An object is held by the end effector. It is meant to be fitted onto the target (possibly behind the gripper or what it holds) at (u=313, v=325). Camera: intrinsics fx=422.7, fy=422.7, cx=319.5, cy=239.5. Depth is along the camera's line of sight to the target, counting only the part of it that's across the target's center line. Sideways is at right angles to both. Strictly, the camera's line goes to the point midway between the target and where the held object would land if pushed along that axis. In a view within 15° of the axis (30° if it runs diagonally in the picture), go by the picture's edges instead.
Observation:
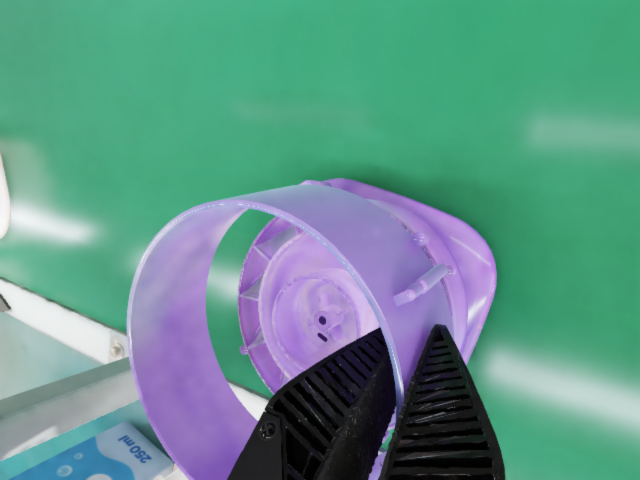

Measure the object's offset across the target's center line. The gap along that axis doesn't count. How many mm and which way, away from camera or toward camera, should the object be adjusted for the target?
8 mm away from the camera.

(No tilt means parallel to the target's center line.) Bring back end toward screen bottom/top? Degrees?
Toward screen top, 3°
